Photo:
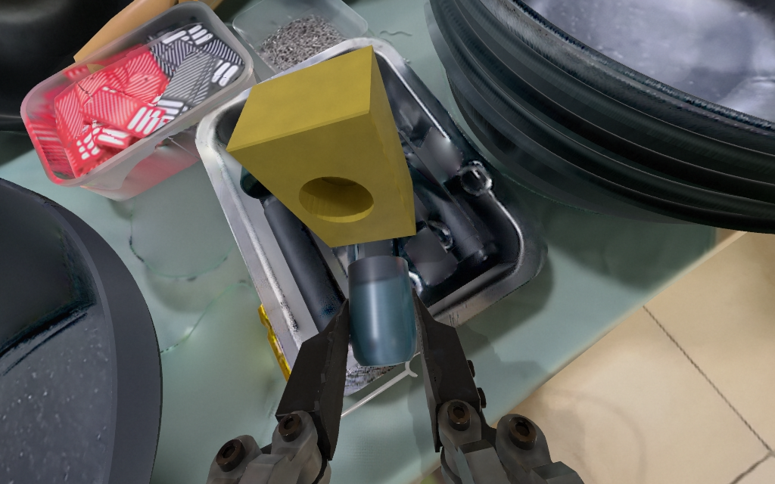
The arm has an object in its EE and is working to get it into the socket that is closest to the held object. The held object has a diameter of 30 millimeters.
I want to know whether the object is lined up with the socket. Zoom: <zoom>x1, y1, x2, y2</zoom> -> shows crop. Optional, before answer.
<zoom>270, 140, 590, 460</zoom>
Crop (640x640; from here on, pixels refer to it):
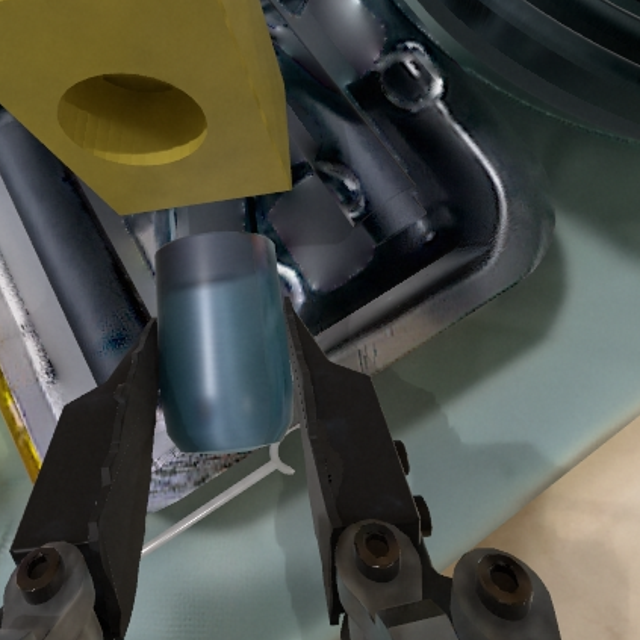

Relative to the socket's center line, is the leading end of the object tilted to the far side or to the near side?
Near side

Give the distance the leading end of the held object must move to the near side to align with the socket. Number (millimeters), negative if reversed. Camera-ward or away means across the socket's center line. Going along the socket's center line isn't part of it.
17

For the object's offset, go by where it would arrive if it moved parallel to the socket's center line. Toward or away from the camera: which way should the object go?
Toward the camera

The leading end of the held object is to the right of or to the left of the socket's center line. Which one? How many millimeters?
Right, 21 mm

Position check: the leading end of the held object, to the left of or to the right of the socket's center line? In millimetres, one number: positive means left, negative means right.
-21

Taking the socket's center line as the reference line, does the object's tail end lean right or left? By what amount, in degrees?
Right, 6 degrees
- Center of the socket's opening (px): (133, 125)
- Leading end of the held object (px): (214, 250)
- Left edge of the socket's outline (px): (57, 119)
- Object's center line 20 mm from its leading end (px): (221, 331)
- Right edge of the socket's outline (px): (207, 130)
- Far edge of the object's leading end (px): (209, 265)
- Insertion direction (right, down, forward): [-0.01, -0.88, 0.48]
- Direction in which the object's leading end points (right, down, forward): [-0.10, -0.93, 0.36]
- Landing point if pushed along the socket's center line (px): (215, 169)
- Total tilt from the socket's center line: 9 degrees
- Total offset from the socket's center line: 27 mm
